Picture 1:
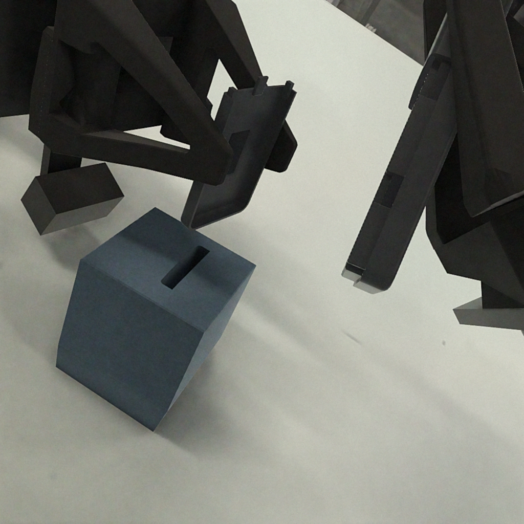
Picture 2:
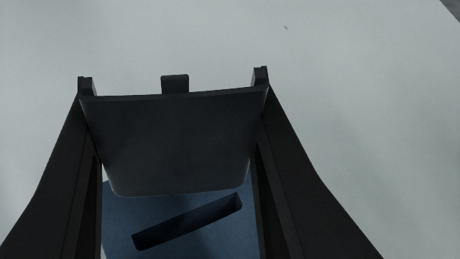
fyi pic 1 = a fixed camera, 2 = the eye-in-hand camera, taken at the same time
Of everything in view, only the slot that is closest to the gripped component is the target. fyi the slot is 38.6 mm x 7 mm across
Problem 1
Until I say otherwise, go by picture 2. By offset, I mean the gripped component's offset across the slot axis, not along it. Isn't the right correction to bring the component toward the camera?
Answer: Yes
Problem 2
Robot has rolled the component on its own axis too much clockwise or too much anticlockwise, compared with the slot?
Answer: clockwise
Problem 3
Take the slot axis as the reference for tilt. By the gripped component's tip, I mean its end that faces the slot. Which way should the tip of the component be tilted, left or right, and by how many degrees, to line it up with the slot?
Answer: Right, 3 degrees
